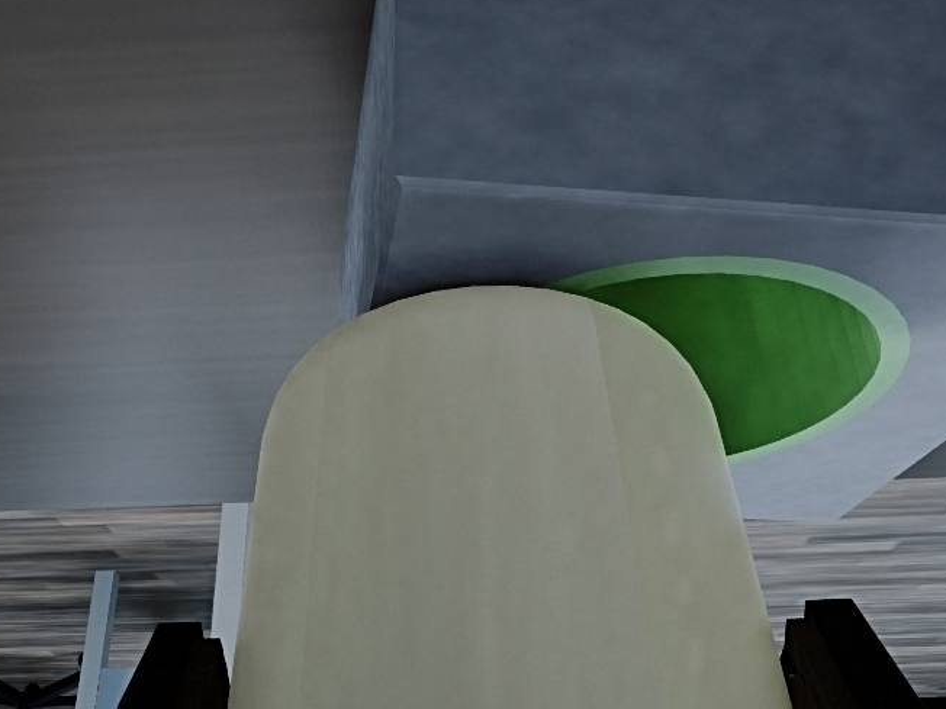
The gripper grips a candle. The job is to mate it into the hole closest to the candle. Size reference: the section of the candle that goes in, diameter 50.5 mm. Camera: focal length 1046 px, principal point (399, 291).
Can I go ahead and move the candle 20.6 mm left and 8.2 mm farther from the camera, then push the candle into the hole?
Not yet. That move goes the wrong way. Tilt the candle's rear end 13 deg farther from the camera, pivoting on its leading end. Shift the candle 20.6 mm right and 8.2 mm farther from the camera. Then push it straight in.
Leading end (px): (485, 433)
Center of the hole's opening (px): (656, 387)
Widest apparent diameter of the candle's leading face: 434 px
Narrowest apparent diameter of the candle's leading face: 269 px
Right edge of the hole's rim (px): (877, 368)
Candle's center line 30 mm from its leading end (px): (501, 684)
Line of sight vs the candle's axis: 52 deg
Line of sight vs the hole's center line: 64 deg
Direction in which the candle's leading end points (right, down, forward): [0.01, -0.70, 0.72]
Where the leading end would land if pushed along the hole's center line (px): (482, 372)
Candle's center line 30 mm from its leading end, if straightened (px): (500, 708)
